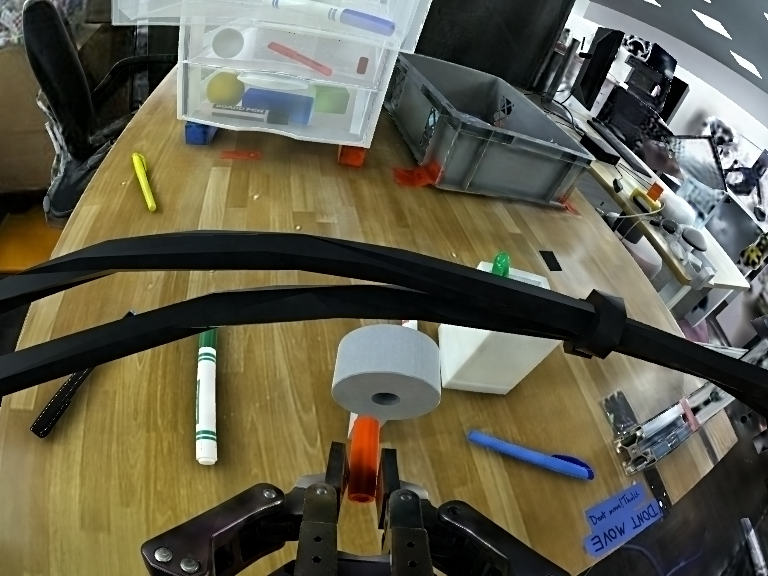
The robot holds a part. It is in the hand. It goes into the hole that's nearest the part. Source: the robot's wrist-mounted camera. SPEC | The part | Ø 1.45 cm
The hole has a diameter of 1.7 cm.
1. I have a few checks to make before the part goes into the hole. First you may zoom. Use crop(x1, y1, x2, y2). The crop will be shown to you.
crop(270, 360, 460, 550)
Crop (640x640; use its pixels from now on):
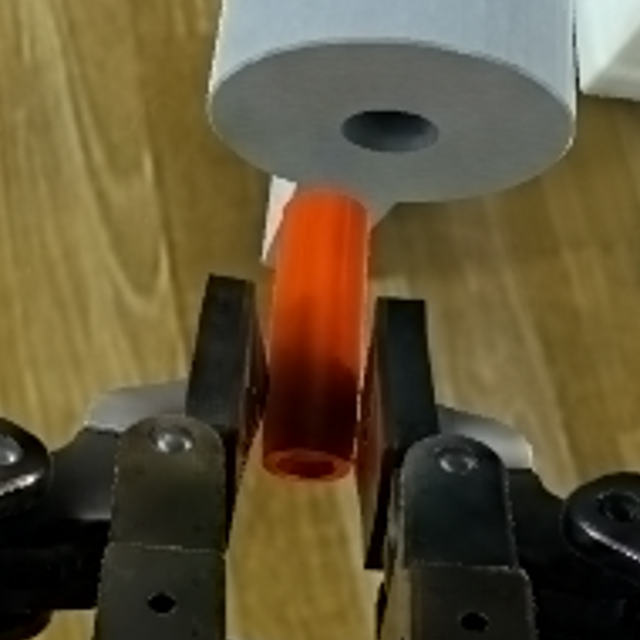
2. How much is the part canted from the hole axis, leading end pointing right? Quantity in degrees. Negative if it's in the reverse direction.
-1
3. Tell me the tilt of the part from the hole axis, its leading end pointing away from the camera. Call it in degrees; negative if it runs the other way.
12
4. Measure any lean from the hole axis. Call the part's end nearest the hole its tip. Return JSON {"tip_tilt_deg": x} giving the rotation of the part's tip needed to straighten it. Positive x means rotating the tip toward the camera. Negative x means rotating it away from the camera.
{"tip_tilt_deg": 12}
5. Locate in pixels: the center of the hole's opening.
(390, 132)
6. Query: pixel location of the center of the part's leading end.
(325, 214)
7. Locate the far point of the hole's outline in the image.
(387, 152)
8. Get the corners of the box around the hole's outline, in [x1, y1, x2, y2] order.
[340, 110, 439, 153]
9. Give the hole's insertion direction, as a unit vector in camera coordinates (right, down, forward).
[0.07, -0.73, 0.68]
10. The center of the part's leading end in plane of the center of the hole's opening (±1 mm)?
No
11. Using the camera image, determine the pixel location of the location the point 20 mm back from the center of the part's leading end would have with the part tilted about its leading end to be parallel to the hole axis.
(314, 327)
